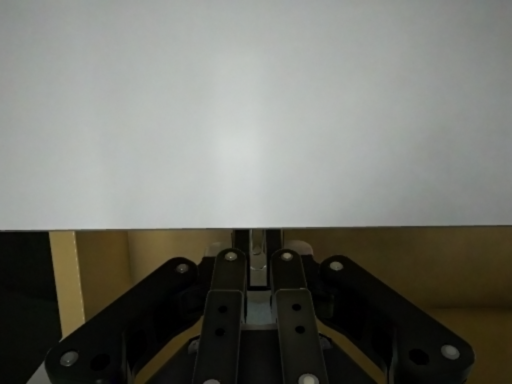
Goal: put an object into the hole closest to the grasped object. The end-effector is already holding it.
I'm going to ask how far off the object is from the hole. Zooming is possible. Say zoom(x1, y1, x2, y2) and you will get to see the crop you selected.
zoom(200, 190, 320, 310)
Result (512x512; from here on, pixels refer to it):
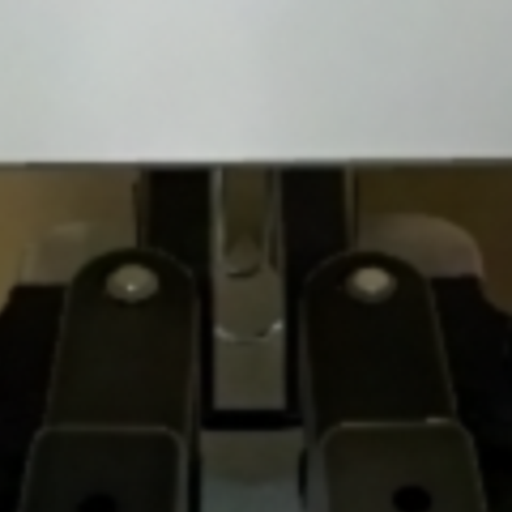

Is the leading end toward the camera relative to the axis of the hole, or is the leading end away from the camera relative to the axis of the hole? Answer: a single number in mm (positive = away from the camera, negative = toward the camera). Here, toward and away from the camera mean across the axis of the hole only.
-3

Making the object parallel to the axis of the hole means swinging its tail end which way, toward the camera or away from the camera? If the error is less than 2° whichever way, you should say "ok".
Away

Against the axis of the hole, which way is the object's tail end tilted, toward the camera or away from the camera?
Toward

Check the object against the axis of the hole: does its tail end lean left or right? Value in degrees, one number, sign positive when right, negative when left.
0
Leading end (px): (246, 345)
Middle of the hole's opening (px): (249, 419)
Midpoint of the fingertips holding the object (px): (246, 127)
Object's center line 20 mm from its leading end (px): (247, 198)
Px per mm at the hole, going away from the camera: 3.7
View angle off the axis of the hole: 64°
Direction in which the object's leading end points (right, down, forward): [0.00, 0.93, 0.38]

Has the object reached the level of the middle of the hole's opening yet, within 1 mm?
No
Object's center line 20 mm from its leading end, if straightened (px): (247, 188)
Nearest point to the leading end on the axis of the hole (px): (249, 336)
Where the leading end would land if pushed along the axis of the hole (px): (246, 429)
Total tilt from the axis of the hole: 9°
